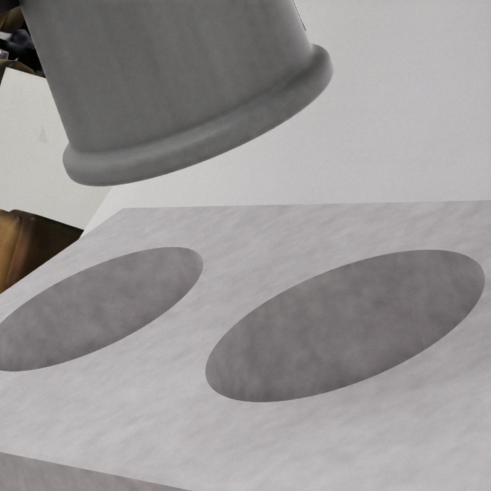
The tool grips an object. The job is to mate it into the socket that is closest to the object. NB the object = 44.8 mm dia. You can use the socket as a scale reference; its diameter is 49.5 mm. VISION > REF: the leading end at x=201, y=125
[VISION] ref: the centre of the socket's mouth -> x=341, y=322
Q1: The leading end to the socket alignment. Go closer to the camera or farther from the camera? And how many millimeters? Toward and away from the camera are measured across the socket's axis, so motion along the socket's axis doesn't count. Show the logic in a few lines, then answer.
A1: Leading end at x=201, y=125, socket at x=341, y=322
Gap along the axis ≈ 42.1 mm
Pushed straight in, it lands at x=293, y=351
Its miss has a component of 9.1 px closer to the camera
Scale that way ≈ 2.33 px/mm
Offset = 9.1 / 2.33 = 3.9 mm
Final answer: Farther, 3.9 mm

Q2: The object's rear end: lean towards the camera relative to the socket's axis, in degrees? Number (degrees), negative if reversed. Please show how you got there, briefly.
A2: Leading end at x=201, y=125
20 mm back along its center line: x=154, y=8
If it were straight, that would be at x=152, y=8
The difference has a component of 0.0 px closer to the camera
At about 1.24 px/mm, that's 0.0 / 1.24 = 0.0 mm
Its rear end leans asin(0.0 / 20) = 0° that way
Final answer: 0

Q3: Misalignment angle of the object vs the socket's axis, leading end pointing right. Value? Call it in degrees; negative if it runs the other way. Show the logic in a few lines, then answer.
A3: Leading end at x=201, y=125
20 mm back along its center line: x=154, y=8
If it were straight, that would be at x=152, y=8
The difference has a component of 1.5 px right
At about 6.58 px/mm, that's 1.5 / 6.58 = 0.2 mm
Its rear end leans asin(0.2 / 20) = 1° that way, so its leading end points left
Final answer: -1
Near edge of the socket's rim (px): x=366, y=379
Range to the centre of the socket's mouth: 28.3 cm
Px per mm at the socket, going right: 6.0
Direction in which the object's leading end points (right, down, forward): [0.39, 0.83, 0.39]
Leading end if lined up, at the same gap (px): x=252, y=97
